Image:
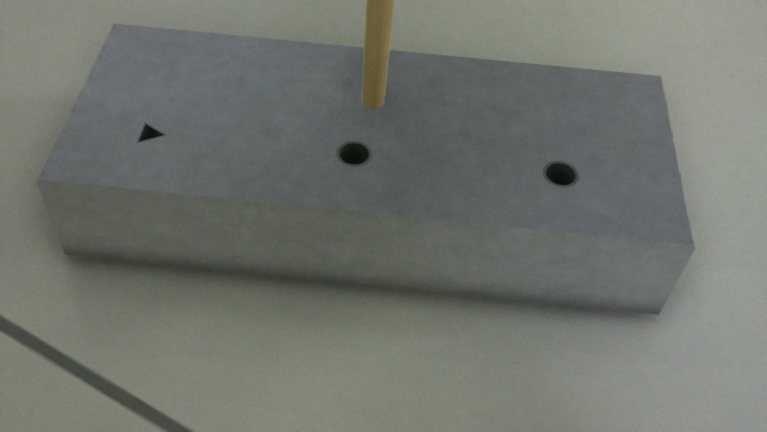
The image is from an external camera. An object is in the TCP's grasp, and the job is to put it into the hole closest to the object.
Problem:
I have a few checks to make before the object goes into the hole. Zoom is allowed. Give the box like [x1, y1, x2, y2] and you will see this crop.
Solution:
[260, 0, 500, 240]
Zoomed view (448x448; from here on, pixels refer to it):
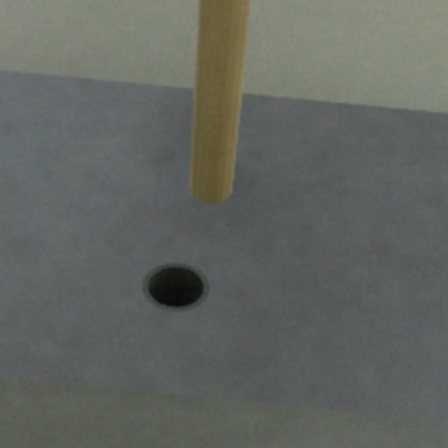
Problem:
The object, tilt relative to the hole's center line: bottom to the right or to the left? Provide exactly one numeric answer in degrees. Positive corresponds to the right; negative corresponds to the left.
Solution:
-1
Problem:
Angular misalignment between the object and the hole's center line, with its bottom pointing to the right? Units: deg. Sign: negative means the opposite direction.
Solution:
-1
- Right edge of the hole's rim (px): (203, 288)
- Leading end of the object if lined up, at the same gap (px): (177, 227)
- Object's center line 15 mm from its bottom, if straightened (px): (216, 86)
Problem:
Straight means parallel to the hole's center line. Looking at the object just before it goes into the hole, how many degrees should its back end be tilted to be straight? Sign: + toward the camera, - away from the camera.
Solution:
-12°
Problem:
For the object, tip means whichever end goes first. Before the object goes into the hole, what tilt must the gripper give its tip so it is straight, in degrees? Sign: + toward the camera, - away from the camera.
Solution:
+12°
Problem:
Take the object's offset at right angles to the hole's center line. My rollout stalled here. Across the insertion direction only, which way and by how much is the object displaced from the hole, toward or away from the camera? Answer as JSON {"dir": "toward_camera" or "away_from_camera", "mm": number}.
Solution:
{"dir": "away_from_camera", "mm": 6.5}
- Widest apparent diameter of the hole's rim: 55 px
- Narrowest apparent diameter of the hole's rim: 40 px
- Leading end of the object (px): (210, 190)
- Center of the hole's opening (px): (175, 286)
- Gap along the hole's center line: 9.6 mm
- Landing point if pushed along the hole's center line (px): (207, 249)
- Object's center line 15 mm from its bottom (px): (217, 107)
